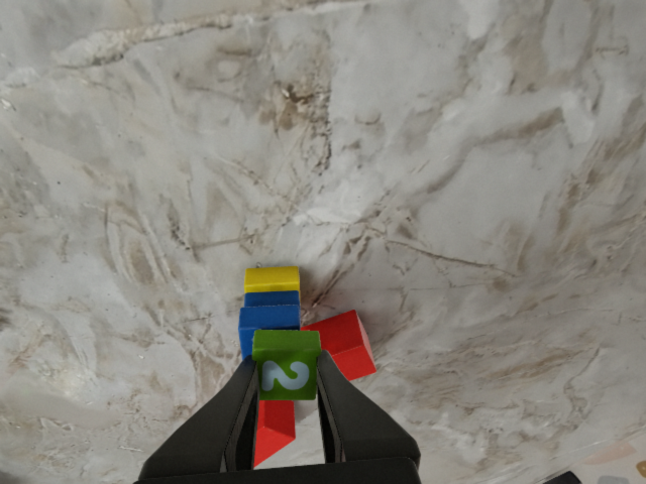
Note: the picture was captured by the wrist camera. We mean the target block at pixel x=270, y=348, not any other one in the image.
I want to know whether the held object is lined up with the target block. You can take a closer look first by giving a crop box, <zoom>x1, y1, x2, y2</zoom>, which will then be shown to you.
<zoom>180, 240, 350, 410</zoom>
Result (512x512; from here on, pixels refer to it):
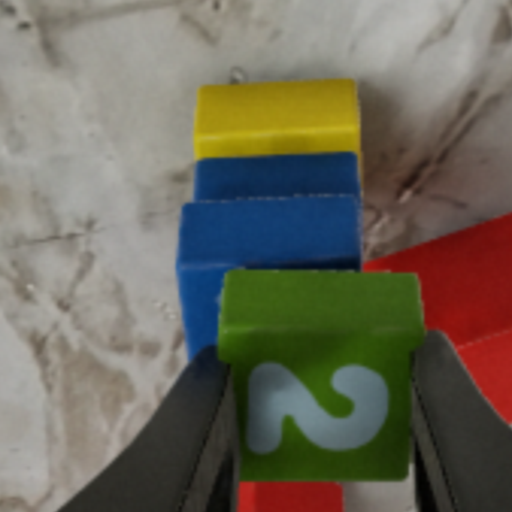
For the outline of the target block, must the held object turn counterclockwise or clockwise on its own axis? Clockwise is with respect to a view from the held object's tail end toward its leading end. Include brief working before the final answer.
Across its leading end, its midline runs from [222, 343] to [411, 345]
Matched to the target block, that would run from [222, 350] to [411, 338]
So it's rolled about 5° clockwise
Answer: Counterclockwise
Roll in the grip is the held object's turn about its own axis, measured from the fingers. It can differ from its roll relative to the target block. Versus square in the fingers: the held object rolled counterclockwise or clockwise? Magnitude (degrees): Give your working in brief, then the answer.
Across its leading end, its midline runs from [222, 343] to [411, 345]
Square in the fingers, that would run from [222, 350] to [411, 338]
So it's rolled about 6° clockwise
Answer: Clockwise, 6°
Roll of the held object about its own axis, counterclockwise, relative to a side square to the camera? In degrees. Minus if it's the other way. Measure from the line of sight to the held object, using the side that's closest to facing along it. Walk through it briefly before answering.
Across its leading end, its midline runs from [222, 343] to [411, 345]
Square to the camera, that would run from [222, 347] to [411, 341]
So it's rolled about 3° clockwise
Answer: -3
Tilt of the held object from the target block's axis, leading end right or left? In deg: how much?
Right, 1°
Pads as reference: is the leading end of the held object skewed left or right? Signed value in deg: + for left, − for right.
0
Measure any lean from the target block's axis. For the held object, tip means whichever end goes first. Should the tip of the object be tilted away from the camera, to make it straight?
No
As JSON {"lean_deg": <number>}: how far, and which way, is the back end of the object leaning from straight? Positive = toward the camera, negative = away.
{"lean_deg": 11}
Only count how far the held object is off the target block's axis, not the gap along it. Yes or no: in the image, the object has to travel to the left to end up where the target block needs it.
Yes
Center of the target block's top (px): [272, 324]
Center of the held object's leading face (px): [317, 344]
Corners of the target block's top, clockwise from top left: [171, 268], [360, 255], [363, 374], [190, 388]
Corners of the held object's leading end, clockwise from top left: [224, 264], [419, 268], [403, 417], [220, 416]
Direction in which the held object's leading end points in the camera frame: [-0.09, -0.40, 0.91]
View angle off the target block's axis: 50°
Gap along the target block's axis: 4.8 mm
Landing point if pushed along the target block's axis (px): [316, 319]
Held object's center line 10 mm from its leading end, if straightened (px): [319, 399]
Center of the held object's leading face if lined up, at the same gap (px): [272, 349]
